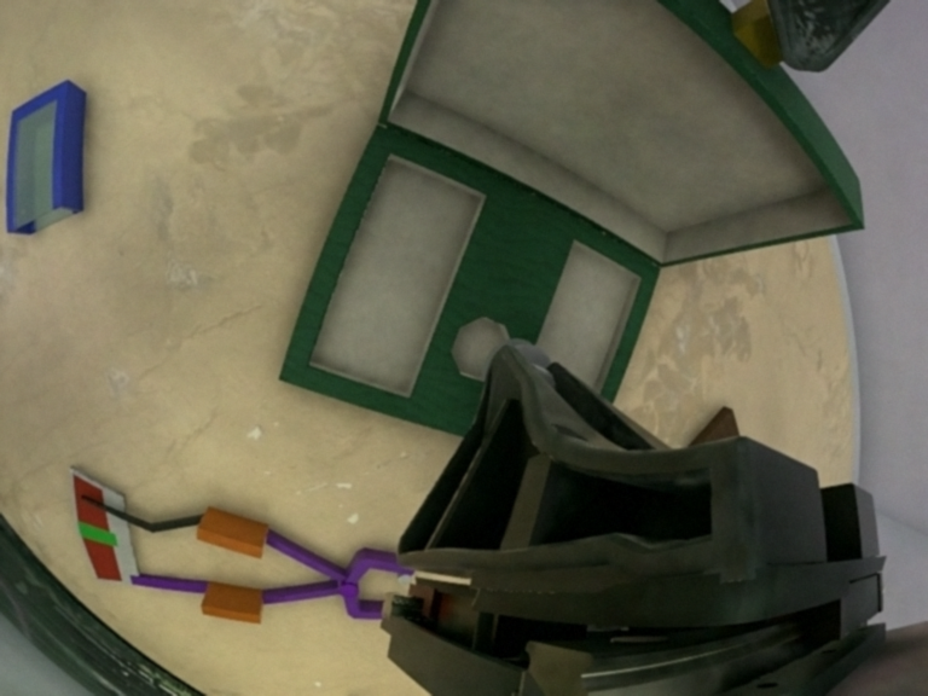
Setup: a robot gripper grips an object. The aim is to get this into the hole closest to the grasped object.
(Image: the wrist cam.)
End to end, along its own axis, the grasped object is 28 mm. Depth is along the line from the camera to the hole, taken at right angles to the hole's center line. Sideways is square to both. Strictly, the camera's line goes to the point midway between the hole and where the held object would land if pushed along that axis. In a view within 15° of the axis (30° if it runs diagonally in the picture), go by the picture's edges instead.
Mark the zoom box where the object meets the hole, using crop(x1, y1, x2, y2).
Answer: crop(450, 280, 620, 450)
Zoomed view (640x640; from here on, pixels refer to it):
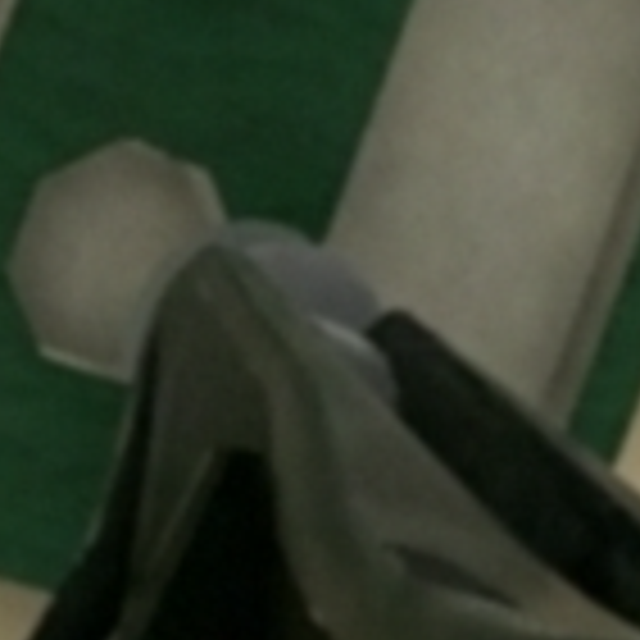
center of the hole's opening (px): (127, 263)
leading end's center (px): (237, 336)
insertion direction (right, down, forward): [-0.27, -0.16, 0.95]
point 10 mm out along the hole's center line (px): (153, 277)
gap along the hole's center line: 30.8 mm
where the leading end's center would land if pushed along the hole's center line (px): (146, 286)
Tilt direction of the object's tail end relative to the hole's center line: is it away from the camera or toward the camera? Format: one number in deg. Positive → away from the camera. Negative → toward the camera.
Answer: -2
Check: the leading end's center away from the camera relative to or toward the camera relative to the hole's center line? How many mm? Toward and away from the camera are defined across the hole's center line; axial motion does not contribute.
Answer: 3.7 mm away
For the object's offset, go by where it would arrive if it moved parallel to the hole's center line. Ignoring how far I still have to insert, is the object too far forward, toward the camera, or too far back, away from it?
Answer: It's too far back.
